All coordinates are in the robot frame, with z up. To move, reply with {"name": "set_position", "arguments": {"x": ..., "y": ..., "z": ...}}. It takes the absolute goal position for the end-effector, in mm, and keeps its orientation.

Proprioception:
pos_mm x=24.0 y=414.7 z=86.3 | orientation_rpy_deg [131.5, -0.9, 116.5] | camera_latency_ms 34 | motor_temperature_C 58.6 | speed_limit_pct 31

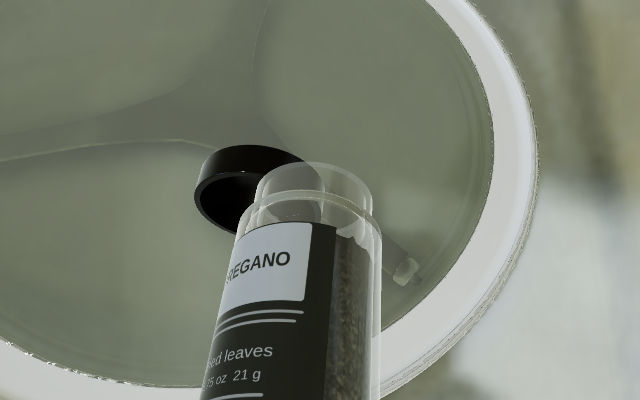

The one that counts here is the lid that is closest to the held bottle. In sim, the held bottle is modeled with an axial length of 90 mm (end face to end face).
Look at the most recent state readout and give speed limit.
31%
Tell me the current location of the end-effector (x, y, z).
x=24.0 y=414.7 z=86.3
